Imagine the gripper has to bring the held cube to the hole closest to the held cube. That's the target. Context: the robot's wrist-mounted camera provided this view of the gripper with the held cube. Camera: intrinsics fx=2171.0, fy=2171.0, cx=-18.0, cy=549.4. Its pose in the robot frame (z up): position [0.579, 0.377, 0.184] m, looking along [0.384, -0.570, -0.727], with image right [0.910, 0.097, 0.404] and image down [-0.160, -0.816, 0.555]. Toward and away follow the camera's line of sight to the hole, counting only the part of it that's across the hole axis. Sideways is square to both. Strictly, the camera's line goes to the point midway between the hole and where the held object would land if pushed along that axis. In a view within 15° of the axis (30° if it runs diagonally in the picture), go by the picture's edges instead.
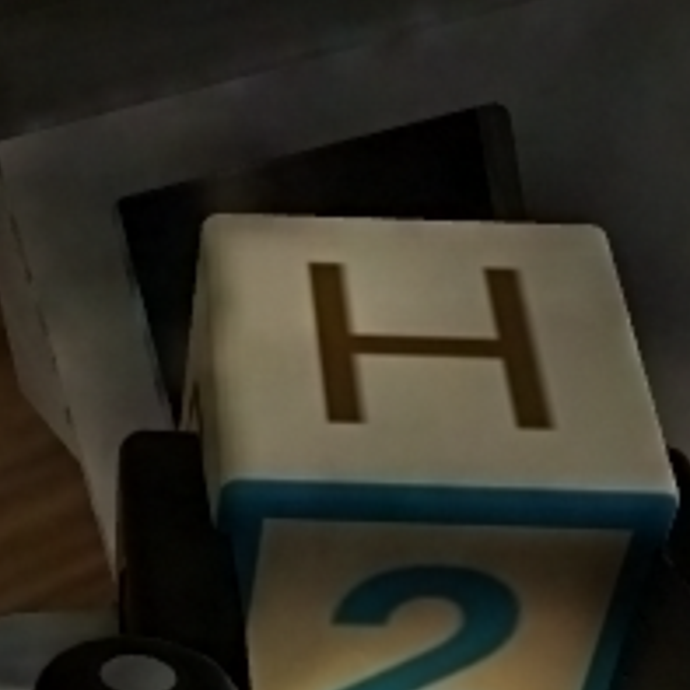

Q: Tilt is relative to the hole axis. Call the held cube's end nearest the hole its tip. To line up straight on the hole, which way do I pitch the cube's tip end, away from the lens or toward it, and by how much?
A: Away from the lens, 12°

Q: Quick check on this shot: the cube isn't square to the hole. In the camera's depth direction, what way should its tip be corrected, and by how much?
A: Away from the camera, 12°

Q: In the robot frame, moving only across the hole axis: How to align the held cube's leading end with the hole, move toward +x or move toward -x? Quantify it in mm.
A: 1.3 mm -x

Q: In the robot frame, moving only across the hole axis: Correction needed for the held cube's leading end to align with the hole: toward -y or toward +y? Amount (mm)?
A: 0.7 mm -y

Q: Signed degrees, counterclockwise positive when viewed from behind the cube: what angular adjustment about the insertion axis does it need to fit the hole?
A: +16

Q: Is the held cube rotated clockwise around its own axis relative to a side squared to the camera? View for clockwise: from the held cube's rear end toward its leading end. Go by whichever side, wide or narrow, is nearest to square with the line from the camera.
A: yes

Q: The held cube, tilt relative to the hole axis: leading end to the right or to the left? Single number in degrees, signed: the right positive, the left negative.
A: 7

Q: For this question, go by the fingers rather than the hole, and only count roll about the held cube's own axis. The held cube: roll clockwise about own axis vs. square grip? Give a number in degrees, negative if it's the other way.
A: 0

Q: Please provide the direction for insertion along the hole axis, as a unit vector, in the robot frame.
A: [0.40, -0.06, -0.91]

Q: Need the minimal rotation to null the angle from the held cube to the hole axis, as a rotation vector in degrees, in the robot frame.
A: [-13, 1, -6]
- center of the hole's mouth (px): (341, 328)
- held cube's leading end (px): (375, 366)
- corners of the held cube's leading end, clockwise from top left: (202, 205), (608, 218), (529, 508), (170, 497)
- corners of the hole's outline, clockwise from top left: (106, 201), (507, 98), (561, 446), (193, 532)
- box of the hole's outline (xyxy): [106, 98, 561, 532]
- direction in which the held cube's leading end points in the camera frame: [0.03, -0.71, 0.70]
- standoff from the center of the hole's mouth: 8.1 mm
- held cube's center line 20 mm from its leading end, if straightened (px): (419, 491)
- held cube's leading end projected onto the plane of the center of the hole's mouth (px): (360, 322)
